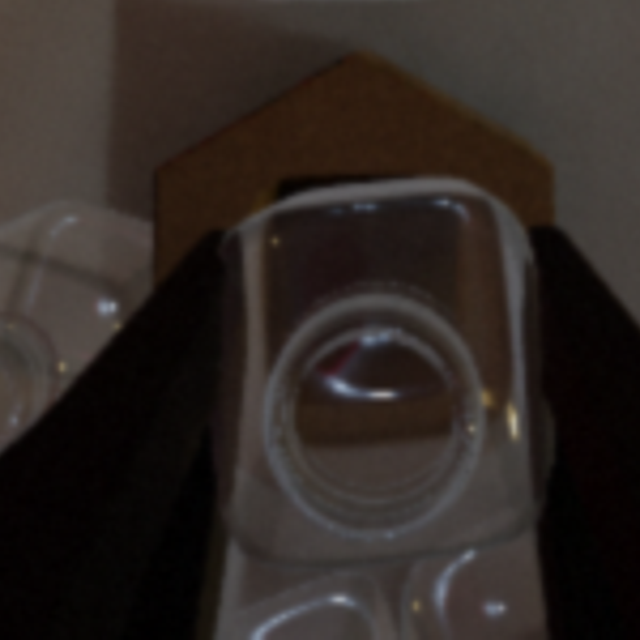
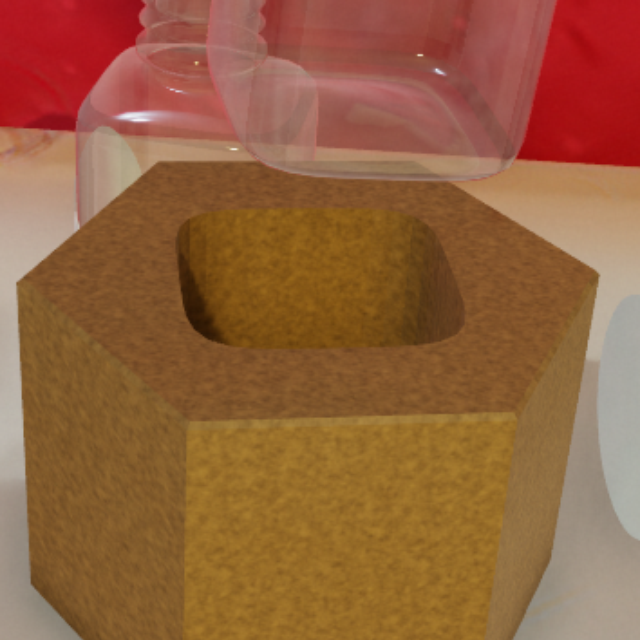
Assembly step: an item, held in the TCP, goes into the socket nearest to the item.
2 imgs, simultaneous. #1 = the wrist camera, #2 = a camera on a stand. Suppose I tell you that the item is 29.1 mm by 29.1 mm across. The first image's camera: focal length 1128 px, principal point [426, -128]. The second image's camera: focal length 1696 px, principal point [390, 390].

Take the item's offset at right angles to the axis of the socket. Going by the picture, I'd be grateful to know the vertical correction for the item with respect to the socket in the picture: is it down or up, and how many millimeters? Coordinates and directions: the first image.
Down, 2.1 mm
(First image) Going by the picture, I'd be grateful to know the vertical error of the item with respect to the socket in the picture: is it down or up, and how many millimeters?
Up, 2.1 mm
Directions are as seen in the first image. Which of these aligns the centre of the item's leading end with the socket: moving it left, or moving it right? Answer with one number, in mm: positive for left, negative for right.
5.0
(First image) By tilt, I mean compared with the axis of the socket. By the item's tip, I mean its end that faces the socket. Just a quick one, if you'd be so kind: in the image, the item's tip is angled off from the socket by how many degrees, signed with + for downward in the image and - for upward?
+4.9°
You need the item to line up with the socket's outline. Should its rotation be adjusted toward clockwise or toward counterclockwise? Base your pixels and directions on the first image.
It should be adjusted toward clockwise.
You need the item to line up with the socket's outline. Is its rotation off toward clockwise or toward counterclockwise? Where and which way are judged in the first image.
It's off toward counterclockwise.
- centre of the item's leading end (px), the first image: [386, 306]
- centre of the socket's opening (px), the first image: [354, 287]
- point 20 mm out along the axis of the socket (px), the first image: [344, 324]
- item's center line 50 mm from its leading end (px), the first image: [375, 400]
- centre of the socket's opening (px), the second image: [317, 273]
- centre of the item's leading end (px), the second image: [356, 123]
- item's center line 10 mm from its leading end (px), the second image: [372, 29]
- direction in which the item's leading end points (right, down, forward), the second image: [-0.17, 0.82, 0.55]
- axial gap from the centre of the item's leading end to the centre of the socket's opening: 20.3 mm
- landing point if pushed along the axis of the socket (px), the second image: [342, 297]
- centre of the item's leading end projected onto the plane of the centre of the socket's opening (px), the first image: [390, 271]
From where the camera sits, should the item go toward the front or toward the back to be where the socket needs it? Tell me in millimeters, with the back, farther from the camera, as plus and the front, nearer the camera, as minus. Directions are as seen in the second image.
+4.6 mm
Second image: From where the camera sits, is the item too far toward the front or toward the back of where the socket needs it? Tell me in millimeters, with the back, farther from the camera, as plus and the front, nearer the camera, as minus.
-4.6 mm
